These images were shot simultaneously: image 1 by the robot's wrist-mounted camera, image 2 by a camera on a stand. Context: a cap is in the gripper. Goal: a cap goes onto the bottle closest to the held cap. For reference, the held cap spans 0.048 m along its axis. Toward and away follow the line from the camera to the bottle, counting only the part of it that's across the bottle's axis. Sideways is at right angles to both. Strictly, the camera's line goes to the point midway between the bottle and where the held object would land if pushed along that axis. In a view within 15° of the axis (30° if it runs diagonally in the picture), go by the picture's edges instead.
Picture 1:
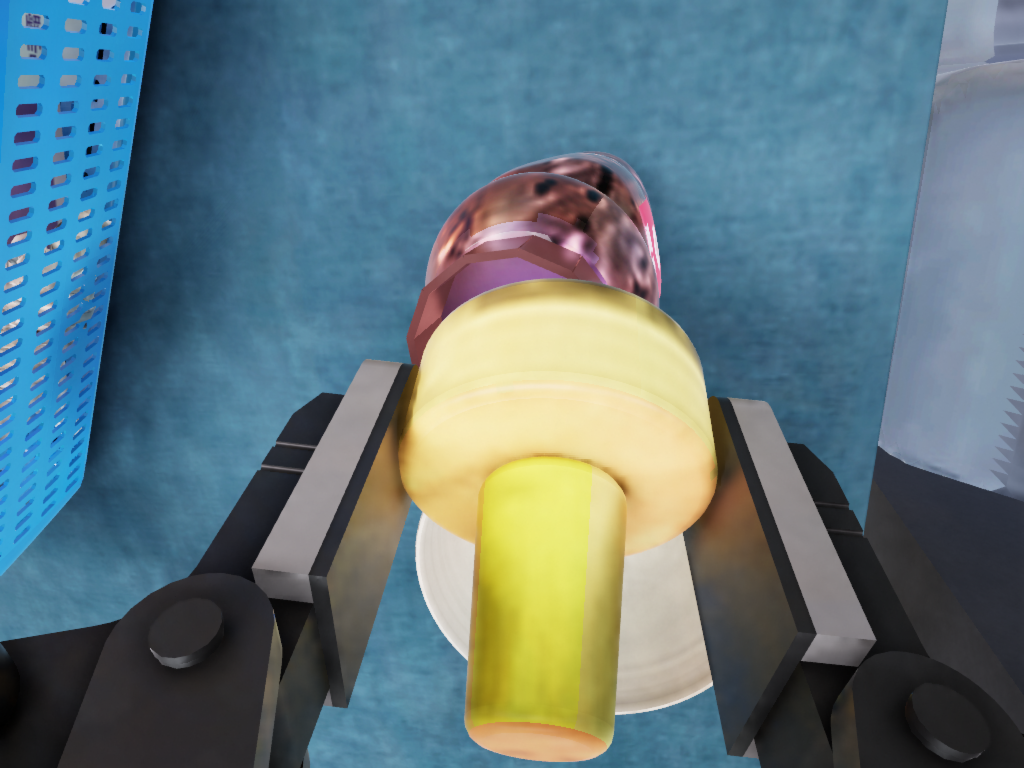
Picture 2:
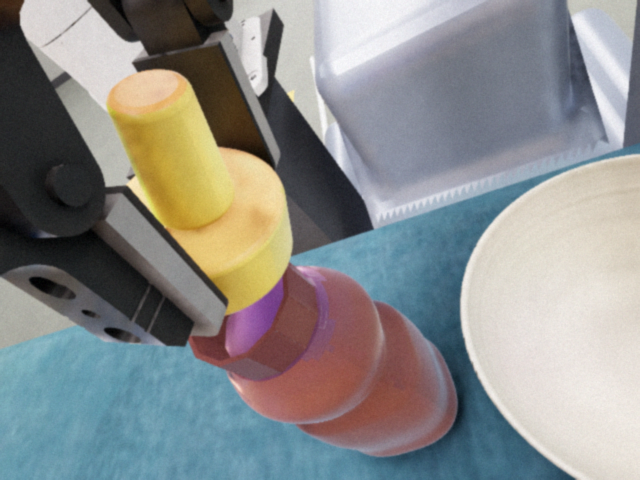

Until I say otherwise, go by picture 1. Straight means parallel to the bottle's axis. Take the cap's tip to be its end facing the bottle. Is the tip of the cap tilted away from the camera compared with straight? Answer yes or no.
no
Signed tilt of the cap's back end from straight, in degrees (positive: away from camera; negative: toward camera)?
+22.7°
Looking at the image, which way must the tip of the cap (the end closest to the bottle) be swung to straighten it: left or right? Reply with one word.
right
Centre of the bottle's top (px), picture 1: [507, 354]
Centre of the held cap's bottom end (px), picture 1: [559, 382]
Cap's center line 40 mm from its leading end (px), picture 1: [542, 661]
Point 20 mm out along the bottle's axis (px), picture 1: [478, 400]
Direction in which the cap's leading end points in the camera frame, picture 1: [0.10, -0.74, 0.67]
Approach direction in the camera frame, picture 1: [0.19, -0.36, 0.91]
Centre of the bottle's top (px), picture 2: [234, 300]
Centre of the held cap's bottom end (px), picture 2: [216, 251]
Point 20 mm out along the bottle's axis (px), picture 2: [179, 268]
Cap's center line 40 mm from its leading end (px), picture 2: [163, 126]
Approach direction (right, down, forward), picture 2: [0.48, 0.49, 0.73]
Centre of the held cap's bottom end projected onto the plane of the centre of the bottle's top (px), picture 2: [240, 268]
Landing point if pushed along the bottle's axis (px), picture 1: [566, 360]
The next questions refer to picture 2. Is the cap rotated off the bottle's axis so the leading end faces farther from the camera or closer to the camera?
Farther
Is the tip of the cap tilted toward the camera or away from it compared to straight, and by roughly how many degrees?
Away from the camera, 19.6°
